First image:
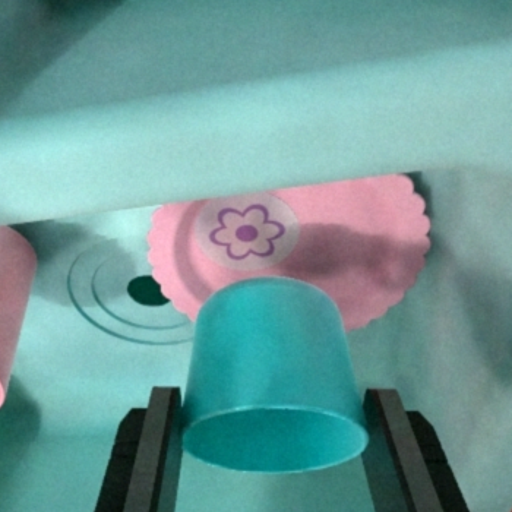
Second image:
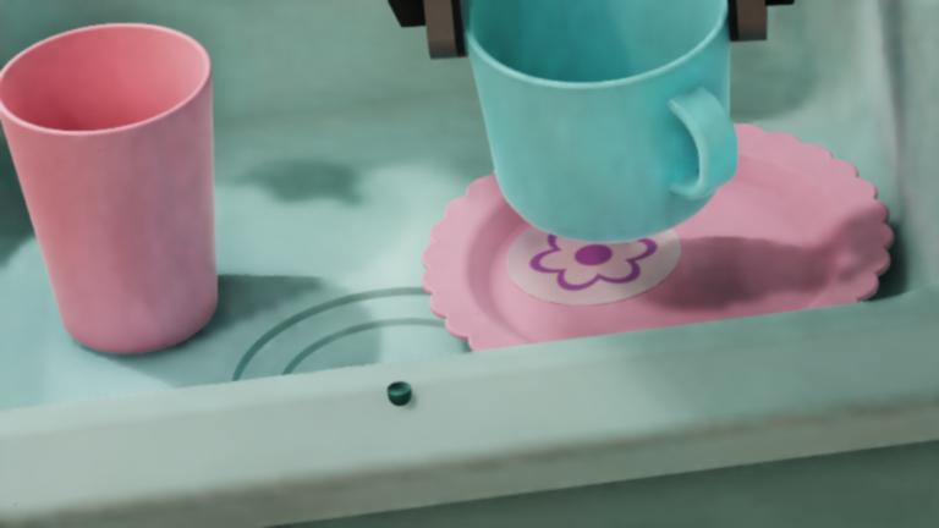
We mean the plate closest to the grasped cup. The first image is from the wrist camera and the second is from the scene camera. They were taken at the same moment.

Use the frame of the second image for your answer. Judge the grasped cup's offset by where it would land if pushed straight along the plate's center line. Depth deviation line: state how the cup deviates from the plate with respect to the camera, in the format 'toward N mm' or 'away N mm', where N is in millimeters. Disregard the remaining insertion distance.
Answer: toward 3.9 mm
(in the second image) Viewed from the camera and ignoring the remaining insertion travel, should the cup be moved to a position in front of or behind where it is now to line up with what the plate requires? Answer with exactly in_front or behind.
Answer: behind
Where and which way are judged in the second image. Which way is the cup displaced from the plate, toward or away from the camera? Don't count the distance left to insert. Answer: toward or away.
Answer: toward
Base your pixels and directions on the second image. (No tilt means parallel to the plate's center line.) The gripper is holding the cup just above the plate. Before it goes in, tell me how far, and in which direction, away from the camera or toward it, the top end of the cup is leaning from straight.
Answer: 6 degrees, toward the camera
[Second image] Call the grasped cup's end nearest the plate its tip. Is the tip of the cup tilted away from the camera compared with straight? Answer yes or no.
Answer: yes
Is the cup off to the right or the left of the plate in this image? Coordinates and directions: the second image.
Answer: The left
